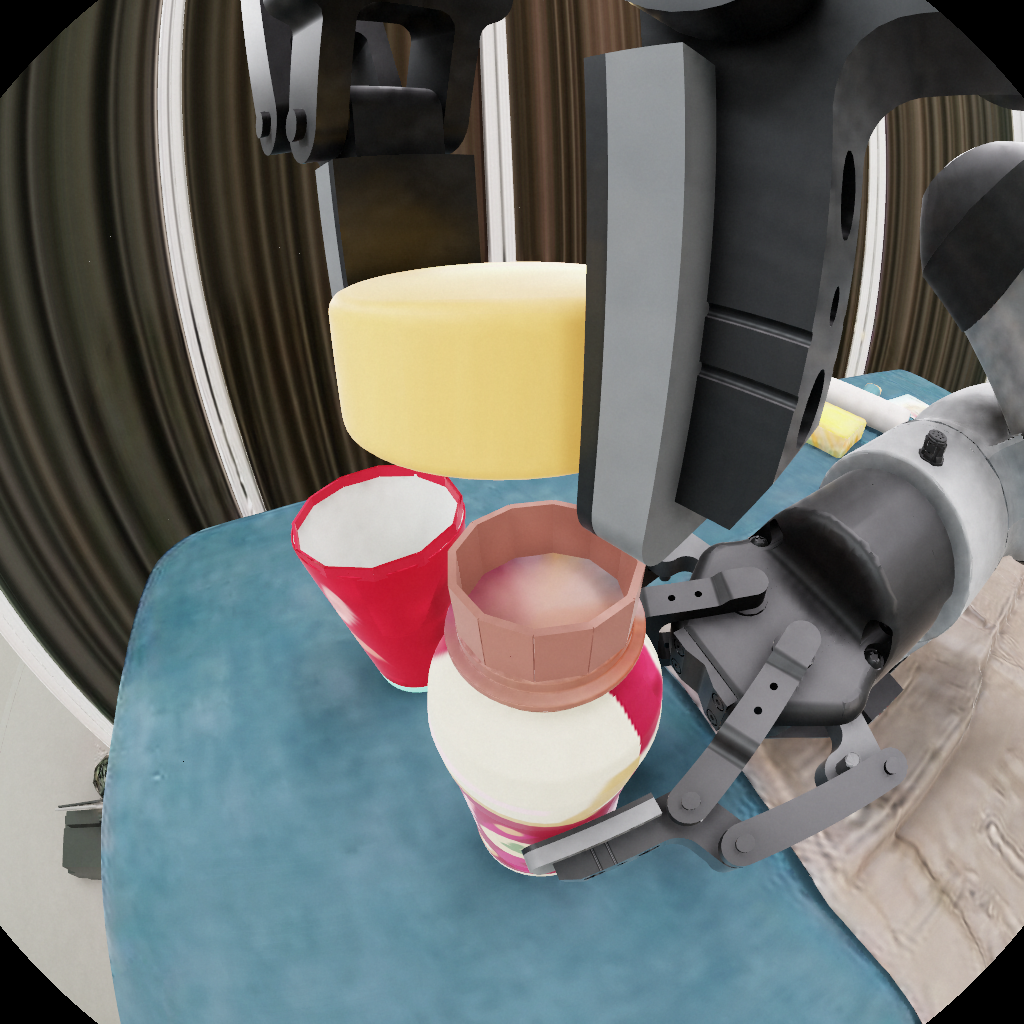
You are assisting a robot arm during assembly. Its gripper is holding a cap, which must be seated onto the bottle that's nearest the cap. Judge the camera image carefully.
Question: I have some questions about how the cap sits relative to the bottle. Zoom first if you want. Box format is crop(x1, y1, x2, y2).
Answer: crop(200, 220, 830, 850)
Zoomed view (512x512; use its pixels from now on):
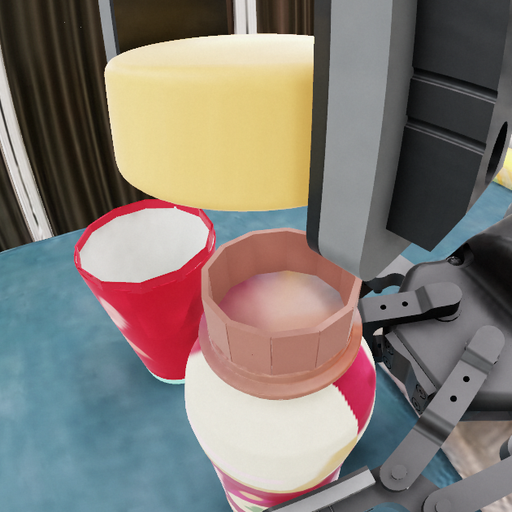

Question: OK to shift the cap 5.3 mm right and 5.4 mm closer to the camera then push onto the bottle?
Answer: Not yet. That move goes the wrong way. Tilt the cap's back end 2° left, pivoting on its lower end. Move the cap 5.3 mm right and 5.4 mm farther from the camera. Then guide it straight on.
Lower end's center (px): [247, 152]
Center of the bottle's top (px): [281, 272]
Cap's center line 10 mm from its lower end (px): [246, 86]
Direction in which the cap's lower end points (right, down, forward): [0.00, 0.82, 0.57]
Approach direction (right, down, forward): [0.04, 0.80, 0.59]
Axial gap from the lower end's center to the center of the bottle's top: 28.7 mm
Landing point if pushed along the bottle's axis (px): [254, 292]
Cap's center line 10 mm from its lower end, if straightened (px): [243, 87]
